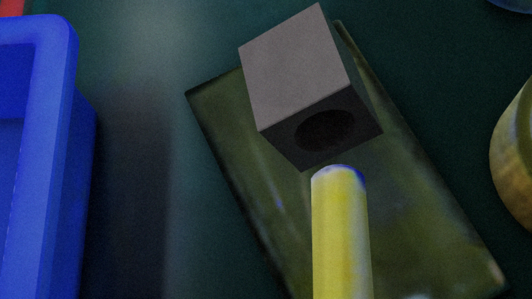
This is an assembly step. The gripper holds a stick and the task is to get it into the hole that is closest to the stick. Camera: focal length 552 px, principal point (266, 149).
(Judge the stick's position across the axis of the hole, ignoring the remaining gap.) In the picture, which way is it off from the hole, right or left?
left
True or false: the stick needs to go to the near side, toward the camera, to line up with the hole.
True
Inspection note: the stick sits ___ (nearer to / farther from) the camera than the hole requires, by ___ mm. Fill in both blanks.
Farther from, 3.7 mm
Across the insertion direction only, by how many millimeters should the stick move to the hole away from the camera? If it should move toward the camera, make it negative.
-3.7 mm
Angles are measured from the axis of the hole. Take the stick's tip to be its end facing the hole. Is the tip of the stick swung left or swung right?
It's swung right.
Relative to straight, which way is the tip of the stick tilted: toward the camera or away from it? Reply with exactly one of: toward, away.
toward
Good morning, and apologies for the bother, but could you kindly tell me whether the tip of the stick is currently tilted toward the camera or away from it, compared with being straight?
Toward
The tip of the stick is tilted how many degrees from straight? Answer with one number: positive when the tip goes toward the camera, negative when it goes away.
+3.2°
